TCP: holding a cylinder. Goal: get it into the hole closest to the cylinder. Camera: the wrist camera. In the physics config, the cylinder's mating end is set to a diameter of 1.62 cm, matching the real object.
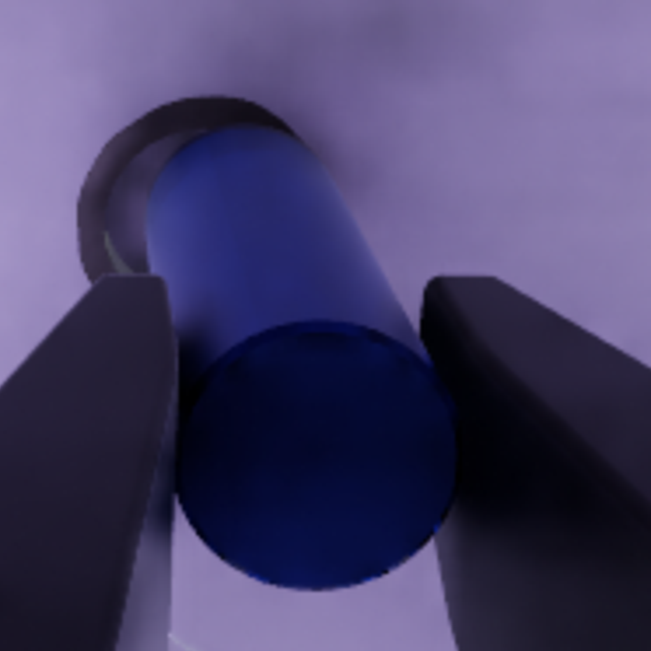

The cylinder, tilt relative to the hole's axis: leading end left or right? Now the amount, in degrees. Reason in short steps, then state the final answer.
Leading end at (242,217)
30 mm back along its center line: (278,337)
If it were straight, that would be at (287,338)
The difference has a component of 8.1 px left
At about 15.17 px/mm, that's 8.1 / 15.17 = 0.5 mm
Its tail end leans asin(0.5 / 30) = 1° that way, so its leading end points right
=> right, 1°

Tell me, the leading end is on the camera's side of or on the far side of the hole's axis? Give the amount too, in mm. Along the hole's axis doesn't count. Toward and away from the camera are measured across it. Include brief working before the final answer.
Leading end at (242,217), hole at (205,227)
Gap along the axis ≈ 2.0 mm
Pushed straight in, it lands at (239,210)
Its miss has a component of 5.0 px towards the camera
Scale that way ≈ 11.41 px/mm
Offset = 5.0 / 11.41 = 0.4 mm
=> camera's side, 0.4 mm
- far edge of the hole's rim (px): (236,319)
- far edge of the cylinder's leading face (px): (271,305)
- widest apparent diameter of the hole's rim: 204 px
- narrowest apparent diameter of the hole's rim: 194 px
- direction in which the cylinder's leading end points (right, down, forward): [0.03, -0.23, 0.97]
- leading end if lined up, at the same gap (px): (207,233)
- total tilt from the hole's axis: 1°
